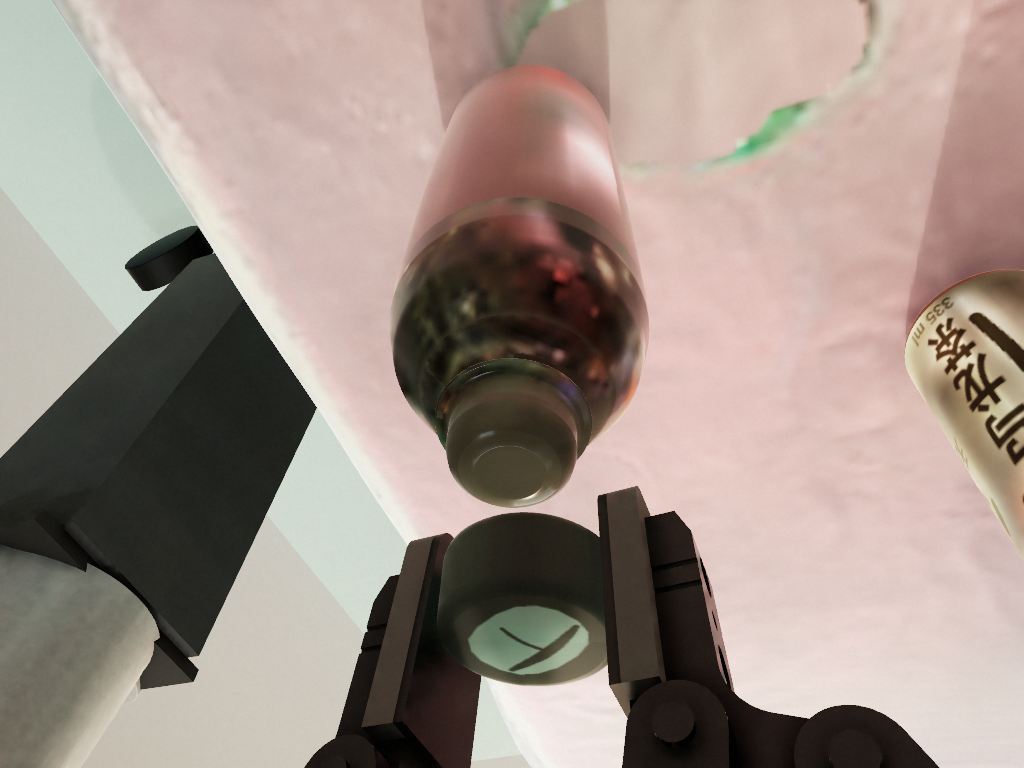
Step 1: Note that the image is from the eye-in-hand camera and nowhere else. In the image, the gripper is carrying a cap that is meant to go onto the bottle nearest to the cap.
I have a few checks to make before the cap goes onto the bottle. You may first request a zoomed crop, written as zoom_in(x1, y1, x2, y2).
zoom_in(370, 340, 690, 660)
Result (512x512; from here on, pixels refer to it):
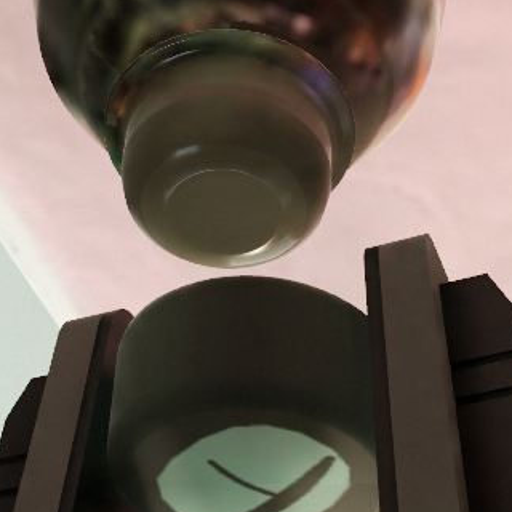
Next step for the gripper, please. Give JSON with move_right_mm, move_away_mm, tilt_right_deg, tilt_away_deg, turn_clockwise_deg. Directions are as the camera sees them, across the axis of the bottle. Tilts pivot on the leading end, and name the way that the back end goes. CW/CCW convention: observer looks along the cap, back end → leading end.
{"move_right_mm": -5.3, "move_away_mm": -2.8, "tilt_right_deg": -1, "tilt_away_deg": -2, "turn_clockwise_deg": 0}
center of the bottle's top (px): (222, 213)
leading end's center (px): (257, 358)
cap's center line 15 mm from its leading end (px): (252, 482)
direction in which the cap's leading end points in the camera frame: [0.06, -0.60, 0.80]
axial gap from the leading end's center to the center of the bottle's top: 19.2 mm
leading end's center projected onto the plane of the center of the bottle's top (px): (265, 233)
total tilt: 2°
